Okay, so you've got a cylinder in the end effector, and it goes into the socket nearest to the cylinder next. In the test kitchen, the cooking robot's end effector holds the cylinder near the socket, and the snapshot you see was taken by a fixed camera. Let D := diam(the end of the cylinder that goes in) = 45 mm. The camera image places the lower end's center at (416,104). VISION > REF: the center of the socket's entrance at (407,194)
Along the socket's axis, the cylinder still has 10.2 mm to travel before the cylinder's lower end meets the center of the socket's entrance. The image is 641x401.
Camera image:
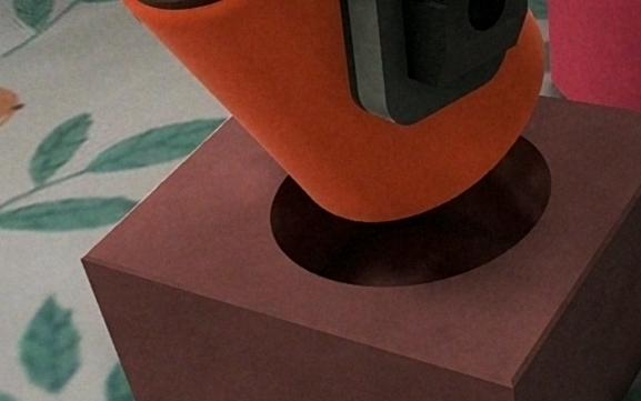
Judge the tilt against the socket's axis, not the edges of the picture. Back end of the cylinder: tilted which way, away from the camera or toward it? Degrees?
Toward the camera, 16°
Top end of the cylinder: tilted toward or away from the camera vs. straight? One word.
toward
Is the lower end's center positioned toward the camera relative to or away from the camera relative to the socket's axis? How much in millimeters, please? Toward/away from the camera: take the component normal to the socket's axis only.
Away, 10 mm
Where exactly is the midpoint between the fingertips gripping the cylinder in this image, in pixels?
(301,16)
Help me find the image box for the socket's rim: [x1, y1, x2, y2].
[270, 115, 550, 287]
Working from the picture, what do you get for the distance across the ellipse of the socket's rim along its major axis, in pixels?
284 px
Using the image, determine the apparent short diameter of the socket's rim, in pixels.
166 px
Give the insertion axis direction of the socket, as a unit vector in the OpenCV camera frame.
[0.19, 0.72, 0.67]
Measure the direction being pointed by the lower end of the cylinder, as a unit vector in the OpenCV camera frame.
[0.52, 0.42, 0.74]
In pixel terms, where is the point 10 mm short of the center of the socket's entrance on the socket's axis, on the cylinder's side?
(400,141)
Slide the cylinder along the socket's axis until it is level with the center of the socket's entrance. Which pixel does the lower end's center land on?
(422,157)
